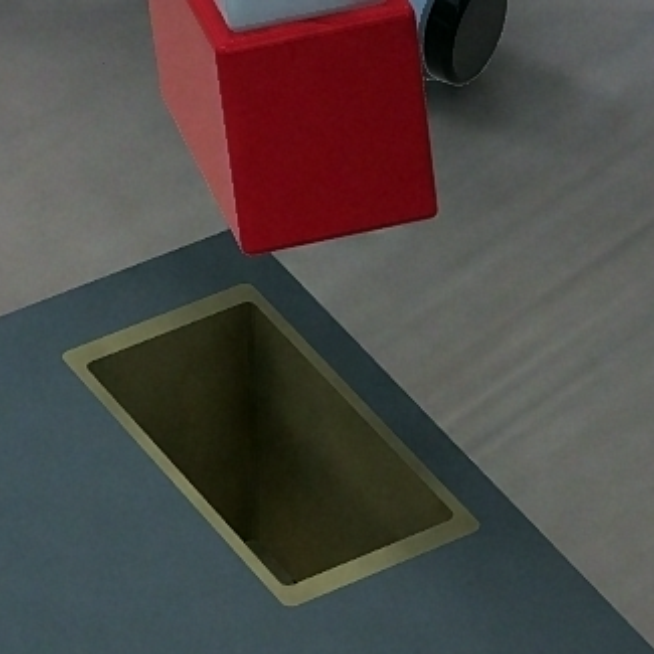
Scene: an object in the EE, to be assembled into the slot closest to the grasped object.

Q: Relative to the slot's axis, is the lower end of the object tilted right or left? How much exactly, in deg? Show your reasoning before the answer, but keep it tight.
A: Lower end at (296,157)
10 mm back along its center line: (284,60)
If it were straight, that would be at (295,71)
The difference has a component of 11.2 px left
At about 10.85 px/mm, that's 11.2 / 10.85 = 1.0 mm
Its tail end leans asin(1.0 / 10) = 6° that way, so its lower end points right
=> Right, 6 degrees

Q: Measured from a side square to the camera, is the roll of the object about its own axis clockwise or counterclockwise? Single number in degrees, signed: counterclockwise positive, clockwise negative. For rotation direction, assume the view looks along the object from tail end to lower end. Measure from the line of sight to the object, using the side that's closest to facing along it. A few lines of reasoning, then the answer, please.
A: Across its lower end, its midline runs from (201,177) to (392,138)
Square to the camera, that would run from (199,170) to (394,144)
So it's rolled about 10° counterclockwise
=> 10

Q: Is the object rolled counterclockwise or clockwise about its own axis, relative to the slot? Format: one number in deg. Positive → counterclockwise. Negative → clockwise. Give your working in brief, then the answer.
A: Across its lower end, its midline runs from (201,177) to (392,138)
Matched to the slot, that would run from (211,188) to (380,127)
So it's rolled about 17° clockwise
=> -17

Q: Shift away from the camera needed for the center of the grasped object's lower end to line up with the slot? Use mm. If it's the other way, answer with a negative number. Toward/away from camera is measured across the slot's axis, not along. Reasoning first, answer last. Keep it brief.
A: Lower end at (296,157), slot at (267,439)
Gap along the axis ≈ 35.5 mm
Pushed straight in, it lands at (300,446)
Its miss has a component of 7.8 px toward the camera
Scale that way ≈ 6.68 px/mm
Offset = 7.8 / 6.68 = 1.2 mm
=> 1.2

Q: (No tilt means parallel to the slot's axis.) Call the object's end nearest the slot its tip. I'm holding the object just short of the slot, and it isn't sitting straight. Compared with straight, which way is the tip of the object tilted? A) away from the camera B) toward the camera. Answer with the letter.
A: B

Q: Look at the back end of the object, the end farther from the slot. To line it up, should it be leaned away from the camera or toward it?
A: Toward it

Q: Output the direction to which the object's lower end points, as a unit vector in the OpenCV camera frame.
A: [0.12, 0.88, 0.47]

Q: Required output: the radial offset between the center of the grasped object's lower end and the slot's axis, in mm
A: 3.5 mm
